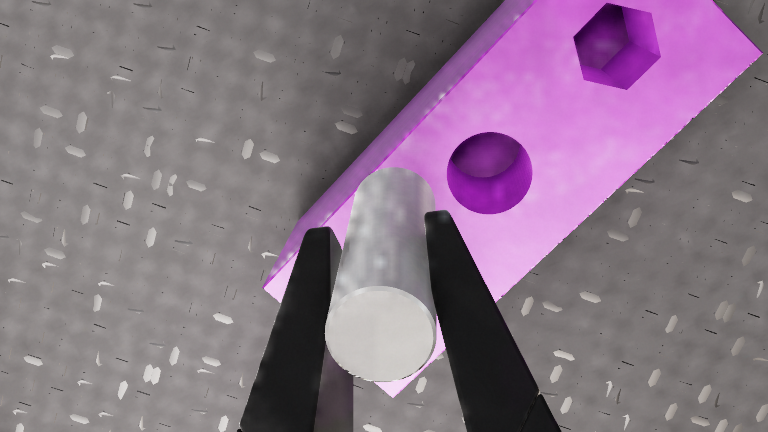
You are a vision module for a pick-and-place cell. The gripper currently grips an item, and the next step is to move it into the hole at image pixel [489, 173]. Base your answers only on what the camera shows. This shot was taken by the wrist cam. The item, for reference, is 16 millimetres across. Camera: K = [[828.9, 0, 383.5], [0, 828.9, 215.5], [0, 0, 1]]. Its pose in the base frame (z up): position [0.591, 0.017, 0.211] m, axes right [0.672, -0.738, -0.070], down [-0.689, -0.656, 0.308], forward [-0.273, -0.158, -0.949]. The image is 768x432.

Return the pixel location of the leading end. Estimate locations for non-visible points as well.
[394, 204]
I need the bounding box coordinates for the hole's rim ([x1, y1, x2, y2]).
[446, 131, 532, 214]
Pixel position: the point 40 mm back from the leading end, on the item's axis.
[383, 305]
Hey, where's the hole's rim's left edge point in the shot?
[446, 173]
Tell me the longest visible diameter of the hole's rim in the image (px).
86 px
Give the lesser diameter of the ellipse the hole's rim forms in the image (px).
82 px
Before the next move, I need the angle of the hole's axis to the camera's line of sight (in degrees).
15 deg
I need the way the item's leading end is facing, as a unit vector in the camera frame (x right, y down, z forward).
[0.05, -0.40, 0.92]
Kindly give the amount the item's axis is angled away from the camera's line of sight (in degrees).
23 deg
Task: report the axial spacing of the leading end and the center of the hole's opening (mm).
11 mm
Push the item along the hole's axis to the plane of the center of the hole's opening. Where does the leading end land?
[397, 189]
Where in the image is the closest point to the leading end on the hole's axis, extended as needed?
[492, 188]
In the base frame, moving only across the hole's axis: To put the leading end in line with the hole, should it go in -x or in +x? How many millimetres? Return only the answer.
+x, 15 mm
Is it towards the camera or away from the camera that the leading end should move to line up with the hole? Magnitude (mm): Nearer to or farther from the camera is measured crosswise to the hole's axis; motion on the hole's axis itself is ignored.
towards, 3 mm
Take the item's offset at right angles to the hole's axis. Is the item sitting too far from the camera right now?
Yes
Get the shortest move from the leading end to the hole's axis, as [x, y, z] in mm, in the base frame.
[15.5, -11.5, 0.0]
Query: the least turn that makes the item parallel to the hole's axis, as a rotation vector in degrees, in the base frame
[-4, 3, 0]
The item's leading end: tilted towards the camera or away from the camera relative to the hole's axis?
towards
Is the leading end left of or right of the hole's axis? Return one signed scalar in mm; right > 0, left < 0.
-19
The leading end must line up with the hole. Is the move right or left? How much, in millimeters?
right, 19 mm
